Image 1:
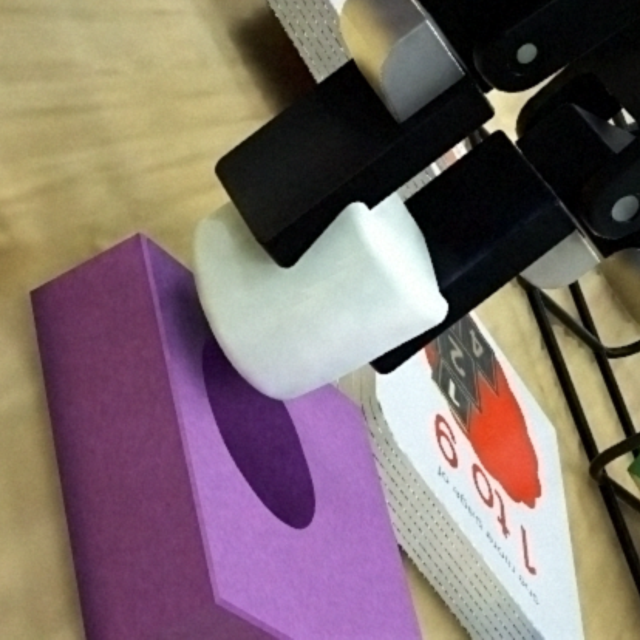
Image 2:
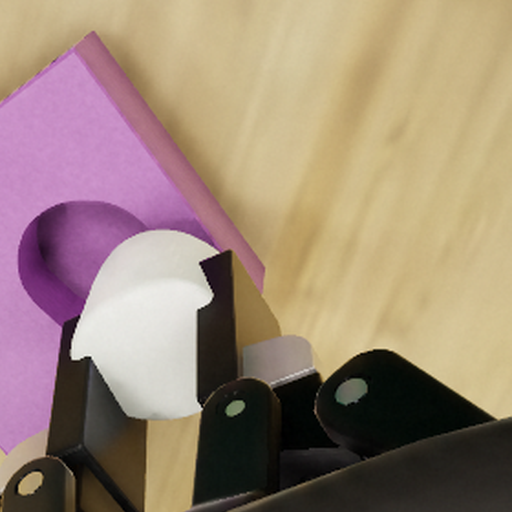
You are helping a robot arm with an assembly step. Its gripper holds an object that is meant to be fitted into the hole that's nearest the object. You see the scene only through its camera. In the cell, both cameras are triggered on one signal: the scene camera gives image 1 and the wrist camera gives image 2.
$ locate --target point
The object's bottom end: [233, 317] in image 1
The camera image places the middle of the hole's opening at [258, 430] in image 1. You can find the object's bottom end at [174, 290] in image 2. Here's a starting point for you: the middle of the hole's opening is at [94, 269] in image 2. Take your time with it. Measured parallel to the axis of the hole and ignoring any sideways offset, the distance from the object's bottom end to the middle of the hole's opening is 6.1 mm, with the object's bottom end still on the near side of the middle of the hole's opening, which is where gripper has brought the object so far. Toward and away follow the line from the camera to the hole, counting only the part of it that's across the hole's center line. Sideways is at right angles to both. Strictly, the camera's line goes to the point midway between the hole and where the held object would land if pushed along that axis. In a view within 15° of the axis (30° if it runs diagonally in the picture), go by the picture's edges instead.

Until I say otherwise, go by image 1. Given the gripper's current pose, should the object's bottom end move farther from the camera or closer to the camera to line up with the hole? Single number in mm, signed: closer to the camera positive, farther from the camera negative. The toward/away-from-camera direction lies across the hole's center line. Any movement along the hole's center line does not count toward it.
-4.0
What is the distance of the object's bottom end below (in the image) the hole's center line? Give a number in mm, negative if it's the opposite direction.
-16.9
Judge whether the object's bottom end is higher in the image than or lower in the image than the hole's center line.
higher
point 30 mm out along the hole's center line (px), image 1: [429, 345]
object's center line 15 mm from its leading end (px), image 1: [319, 273]
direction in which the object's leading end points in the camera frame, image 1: [-0.87, 0.44, 0.24]
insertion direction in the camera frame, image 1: [-0.86, 0.44, 0.25]
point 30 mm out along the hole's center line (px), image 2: [63, 329]
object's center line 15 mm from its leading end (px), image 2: [164, 322]
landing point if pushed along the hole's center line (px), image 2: [178, 279]
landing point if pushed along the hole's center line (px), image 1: [198, 335]
